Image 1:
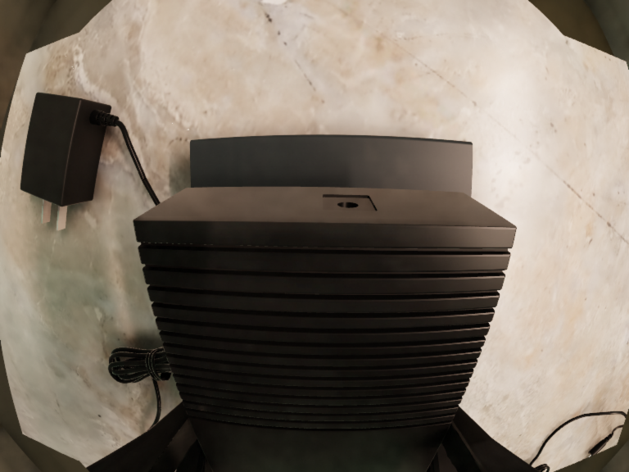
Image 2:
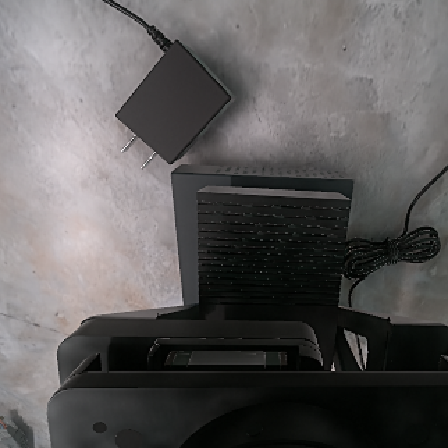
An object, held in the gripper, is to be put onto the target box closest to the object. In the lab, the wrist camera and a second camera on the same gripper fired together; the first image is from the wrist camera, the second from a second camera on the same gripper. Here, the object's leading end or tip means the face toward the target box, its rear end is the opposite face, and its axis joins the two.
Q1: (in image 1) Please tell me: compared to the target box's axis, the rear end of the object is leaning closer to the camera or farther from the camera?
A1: farther
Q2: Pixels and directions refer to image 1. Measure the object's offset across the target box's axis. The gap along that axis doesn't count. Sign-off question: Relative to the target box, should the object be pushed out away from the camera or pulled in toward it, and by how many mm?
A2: In toward the camera, 5.9 mm
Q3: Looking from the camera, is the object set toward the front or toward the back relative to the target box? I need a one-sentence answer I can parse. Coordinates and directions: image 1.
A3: It is set toward the back.
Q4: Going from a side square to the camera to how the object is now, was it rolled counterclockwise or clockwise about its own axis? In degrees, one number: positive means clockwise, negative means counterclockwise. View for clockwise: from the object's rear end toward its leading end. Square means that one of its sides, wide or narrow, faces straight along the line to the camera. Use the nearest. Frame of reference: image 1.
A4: 0.5
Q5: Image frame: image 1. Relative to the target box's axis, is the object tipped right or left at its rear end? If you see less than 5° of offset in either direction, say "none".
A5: none
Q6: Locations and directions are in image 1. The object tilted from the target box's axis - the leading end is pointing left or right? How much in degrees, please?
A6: 0.7° right
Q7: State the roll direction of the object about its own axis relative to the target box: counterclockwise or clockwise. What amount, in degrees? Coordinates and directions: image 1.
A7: 0.8° clockwise
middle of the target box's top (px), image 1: [331, 349]
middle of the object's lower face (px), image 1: [320, 398]
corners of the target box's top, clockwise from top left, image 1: [188, 138], [473, 140], [421, 464], [231, 465]
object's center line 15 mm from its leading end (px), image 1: [319, 434]
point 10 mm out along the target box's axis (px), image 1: [331, 363]
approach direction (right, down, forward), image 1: [0.02, -0.21, 0.98]
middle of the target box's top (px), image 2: [261, 297]
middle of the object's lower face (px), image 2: [268, 312]
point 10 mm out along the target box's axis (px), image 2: [261, 307]
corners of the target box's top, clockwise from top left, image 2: [169, 172], [355, 180], [325, 385], [190, 386]
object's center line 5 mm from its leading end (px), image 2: [268, 316]
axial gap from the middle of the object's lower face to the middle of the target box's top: 22.5 mm
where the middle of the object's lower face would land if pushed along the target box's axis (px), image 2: [268, 290]
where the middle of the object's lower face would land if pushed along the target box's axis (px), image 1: [320, 361]
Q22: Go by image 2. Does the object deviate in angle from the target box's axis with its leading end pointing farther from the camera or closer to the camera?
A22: farther
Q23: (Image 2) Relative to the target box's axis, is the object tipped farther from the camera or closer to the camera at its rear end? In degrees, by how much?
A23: 8.9° closer
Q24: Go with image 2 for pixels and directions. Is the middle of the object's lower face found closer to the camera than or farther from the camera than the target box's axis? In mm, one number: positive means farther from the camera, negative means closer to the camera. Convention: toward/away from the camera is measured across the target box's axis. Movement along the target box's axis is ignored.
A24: -6.0
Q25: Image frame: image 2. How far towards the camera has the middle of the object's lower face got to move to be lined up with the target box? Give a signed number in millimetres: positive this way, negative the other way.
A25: -6.0
